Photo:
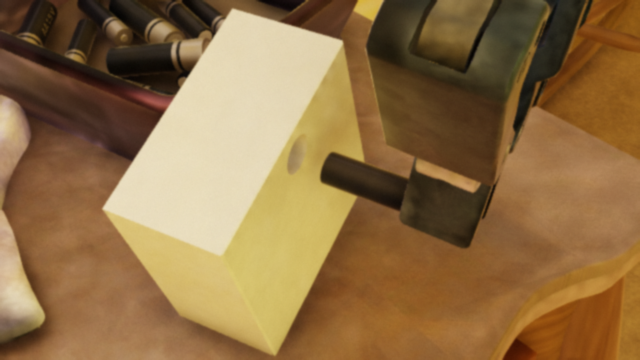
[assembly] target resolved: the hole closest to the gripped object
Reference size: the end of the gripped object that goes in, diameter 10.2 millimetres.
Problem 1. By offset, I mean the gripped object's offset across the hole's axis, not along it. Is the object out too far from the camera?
Yes
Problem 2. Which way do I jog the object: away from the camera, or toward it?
toward
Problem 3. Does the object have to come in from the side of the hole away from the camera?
Yes
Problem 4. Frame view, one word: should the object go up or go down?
up
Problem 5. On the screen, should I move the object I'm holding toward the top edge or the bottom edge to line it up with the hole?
top
